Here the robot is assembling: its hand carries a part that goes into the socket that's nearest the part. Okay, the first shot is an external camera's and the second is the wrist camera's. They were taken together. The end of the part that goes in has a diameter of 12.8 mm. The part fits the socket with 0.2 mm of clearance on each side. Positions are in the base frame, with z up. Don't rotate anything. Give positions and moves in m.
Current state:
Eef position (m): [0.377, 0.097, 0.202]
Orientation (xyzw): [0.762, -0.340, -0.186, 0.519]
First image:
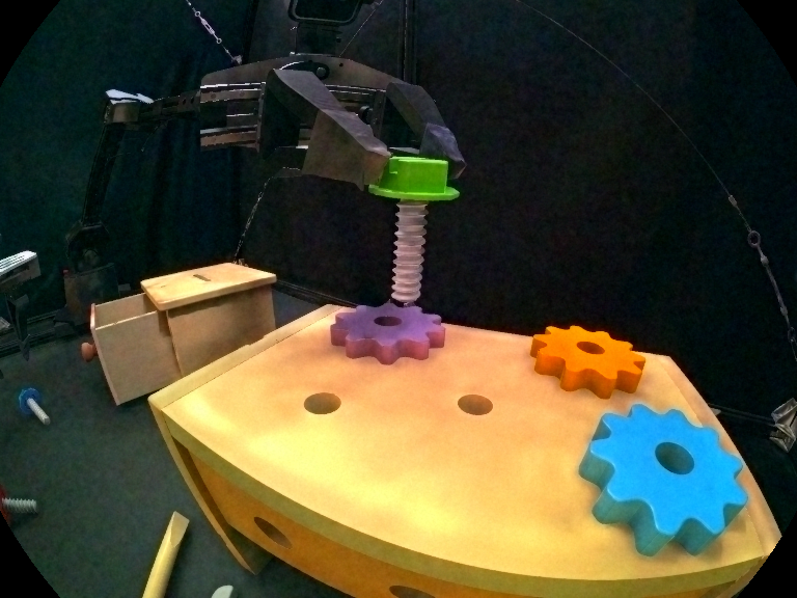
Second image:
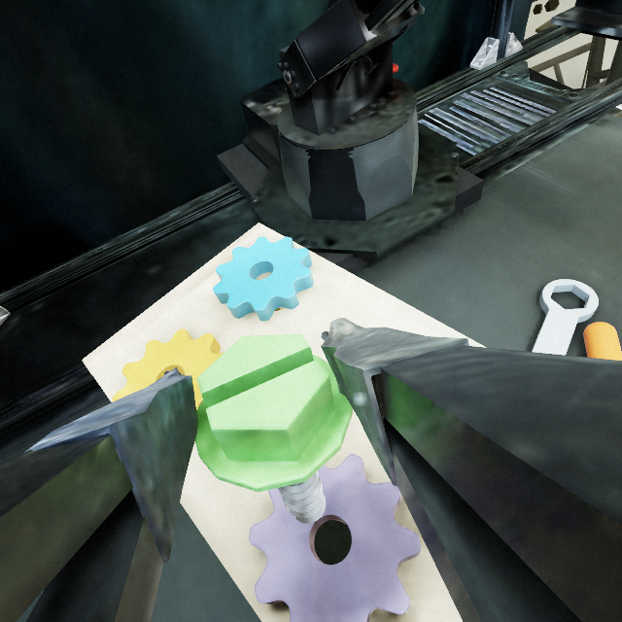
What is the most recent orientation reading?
[0.762, -0.340, -0.186, 0.519]
